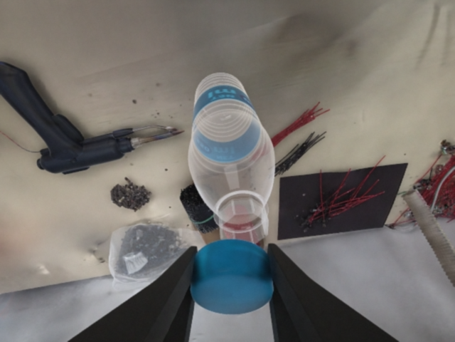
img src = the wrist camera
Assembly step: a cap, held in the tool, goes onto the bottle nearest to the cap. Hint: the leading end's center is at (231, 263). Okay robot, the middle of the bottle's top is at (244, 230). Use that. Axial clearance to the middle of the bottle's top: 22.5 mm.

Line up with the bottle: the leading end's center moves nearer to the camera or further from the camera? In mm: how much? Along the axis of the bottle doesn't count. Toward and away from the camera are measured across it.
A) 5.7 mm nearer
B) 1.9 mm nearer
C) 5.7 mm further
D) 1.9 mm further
C
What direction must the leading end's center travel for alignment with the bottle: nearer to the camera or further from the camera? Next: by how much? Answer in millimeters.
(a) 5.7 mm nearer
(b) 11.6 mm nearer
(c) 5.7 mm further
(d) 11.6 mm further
c
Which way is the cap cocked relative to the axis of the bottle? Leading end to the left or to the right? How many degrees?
5° right
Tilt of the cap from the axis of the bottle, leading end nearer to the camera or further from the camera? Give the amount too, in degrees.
1° nearer
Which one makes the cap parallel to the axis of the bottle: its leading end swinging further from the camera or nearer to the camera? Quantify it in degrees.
1° further
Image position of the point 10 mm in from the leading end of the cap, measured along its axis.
(231, 285)
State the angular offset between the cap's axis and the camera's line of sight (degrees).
56
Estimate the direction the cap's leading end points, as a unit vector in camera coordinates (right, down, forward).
[0.01, -0.58, 0.82]
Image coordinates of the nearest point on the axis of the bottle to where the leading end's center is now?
(251, 268)
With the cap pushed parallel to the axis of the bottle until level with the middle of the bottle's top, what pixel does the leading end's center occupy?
(227, 224)
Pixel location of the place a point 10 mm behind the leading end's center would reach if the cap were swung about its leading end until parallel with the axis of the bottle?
(234, 285)
